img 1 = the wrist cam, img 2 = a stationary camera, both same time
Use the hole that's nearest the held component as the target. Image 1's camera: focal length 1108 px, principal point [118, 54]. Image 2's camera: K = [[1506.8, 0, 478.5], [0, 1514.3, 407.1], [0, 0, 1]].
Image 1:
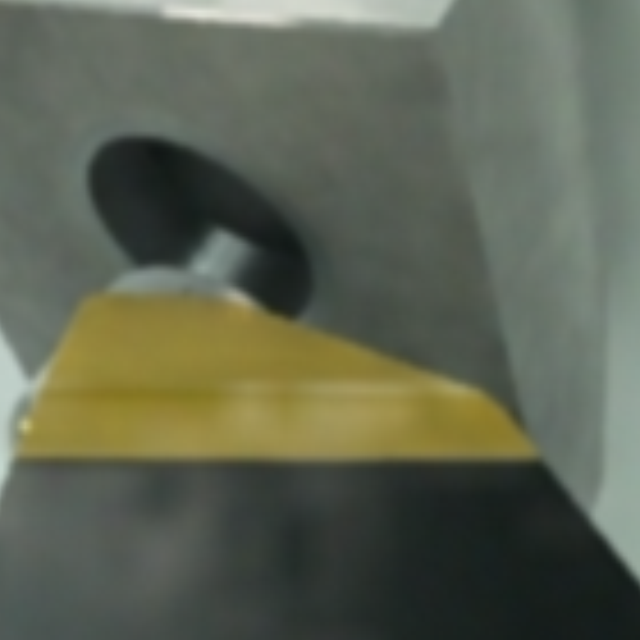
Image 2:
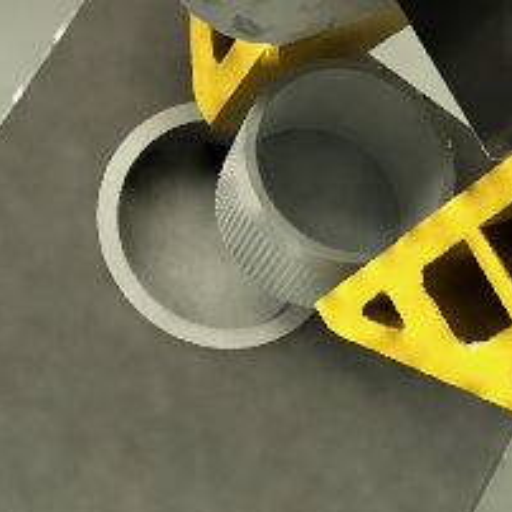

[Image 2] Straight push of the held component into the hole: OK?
No. Tilt the held component's tail end 3 deg right and 8 deg down in the image, pivoting on its leading end. Shift the held component 9.8 mm left. Then guide it straight in.
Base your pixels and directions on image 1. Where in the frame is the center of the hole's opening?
[195, 234]
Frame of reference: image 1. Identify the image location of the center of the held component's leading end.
[211, 356]
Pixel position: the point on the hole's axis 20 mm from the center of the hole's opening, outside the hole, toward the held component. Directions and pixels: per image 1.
[97, 370]
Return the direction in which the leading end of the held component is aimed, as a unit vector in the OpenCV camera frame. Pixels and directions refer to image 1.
[0.50, -0.51, 0.69]
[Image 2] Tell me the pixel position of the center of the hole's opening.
[224, 224]
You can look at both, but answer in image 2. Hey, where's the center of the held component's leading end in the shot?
[312, 215]
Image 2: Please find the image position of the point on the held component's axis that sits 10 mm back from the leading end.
[331, 188]
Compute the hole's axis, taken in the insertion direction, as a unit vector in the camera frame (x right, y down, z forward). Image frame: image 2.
[-0.41, 0.10, 0.91]
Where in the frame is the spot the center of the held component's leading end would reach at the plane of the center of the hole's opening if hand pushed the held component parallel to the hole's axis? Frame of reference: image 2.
[292, 230]
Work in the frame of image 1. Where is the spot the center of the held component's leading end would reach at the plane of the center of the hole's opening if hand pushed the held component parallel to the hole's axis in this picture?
[251, 295]
